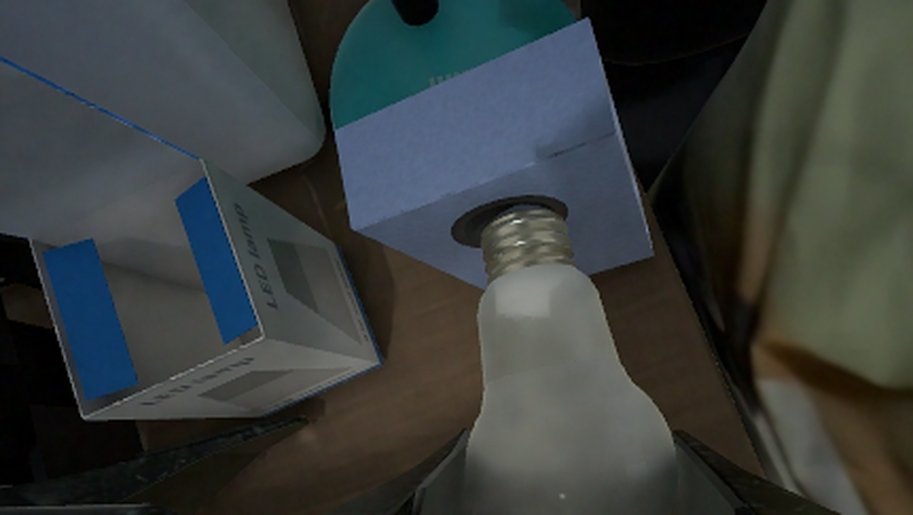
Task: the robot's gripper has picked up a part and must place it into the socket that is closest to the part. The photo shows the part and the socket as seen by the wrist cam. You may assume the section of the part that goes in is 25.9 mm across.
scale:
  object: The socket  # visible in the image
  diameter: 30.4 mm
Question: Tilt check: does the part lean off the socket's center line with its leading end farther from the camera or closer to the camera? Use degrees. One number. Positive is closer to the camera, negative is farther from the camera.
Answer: -1

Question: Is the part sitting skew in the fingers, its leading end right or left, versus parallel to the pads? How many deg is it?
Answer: left, 11 deg

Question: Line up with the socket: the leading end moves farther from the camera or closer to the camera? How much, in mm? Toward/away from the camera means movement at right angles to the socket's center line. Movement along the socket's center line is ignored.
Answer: farther, 13 mm

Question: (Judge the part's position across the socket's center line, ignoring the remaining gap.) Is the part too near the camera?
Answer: Yes

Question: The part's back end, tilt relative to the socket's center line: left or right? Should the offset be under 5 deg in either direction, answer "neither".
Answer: neither

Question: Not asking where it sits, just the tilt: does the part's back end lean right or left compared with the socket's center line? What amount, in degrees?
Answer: left, 1 deg

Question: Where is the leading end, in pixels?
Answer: (519, 211)

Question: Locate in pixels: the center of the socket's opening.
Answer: (510, 224)

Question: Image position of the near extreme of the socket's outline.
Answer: (505, 203)

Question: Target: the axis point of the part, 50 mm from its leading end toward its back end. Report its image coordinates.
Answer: (552, 377)

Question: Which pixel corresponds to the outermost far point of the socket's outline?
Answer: (514, 241)

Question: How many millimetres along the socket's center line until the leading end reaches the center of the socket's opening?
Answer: 2 mm

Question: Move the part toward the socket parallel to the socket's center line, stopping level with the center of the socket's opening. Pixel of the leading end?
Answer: (517, 205)
